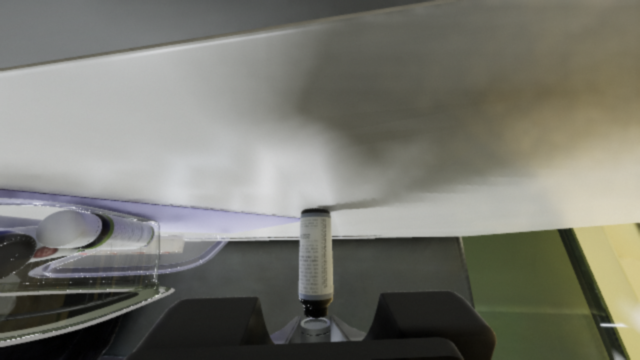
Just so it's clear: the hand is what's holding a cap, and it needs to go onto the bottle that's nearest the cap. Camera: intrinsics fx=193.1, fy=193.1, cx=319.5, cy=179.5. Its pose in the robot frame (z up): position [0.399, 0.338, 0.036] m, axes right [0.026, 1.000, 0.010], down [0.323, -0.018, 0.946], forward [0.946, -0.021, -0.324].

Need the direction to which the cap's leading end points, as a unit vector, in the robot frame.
[-0.01, 0.00, -1.00]
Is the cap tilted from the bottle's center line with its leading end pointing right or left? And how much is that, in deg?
0°
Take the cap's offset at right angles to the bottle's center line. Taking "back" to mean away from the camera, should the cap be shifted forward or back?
forward
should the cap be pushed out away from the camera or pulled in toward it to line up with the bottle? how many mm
pulled in toward the camera, 6.3 mm
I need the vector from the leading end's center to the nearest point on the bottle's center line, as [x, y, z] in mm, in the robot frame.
[-6.3, 0.7, 0.0]
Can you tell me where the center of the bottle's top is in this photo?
(316, 313)
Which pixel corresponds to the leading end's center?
(315, 322)
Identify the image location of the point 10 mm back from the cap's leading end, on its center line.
(315, 340)
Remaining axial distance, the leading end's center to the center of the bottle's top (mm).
7.0 mm
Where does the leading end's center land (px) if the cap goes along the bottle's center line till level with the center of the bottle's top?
(315, 310)
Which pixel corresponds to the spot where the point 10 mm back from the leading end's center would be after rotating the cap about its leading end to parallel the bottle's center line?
(315, 340)
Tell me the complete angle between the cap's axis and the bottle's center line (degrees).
1°
